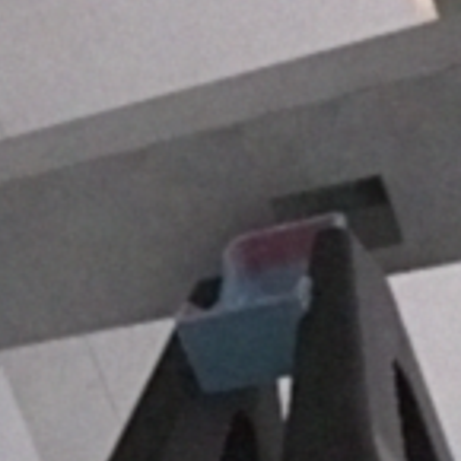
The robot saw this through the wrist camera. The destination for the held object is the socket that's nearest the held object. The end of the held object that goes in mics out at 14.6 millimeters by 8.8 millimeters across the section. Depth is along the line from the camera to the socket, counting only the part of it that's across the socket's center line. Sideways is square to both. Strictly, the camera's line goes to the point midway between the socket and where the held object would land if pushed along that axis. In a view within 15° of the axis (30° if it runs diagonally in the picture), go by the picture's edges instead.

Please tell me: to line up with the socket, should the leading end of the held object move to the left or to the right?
right

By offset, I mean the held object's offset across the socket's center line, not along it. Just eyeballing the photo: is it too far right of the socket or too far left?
It's too far left.

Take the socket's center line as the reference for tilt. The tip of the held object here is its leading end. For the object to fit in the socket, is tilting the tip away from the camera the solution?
No

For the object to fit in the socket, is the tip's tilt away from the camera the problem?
Yes

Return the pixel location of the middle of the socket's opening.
[335, 221]

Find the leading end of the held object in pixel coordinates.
[300, 256]

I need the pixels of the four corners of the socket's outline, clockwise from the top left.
[267, 199], [380, 173], [406, 243], [293, 266]

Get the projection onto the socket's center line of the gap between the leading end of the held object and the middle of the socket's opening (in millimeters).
11.4

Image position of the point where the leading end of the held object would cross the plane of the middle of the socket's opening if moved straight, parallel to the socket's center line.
[324, 214]

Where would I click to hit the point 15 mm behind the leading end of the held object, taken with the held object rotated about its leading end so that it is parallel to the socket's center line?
[263, 320]

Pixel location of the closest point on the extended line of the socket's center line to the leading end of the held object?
[312, 263]

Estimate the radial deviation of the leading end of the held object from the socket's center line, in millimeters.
1.7
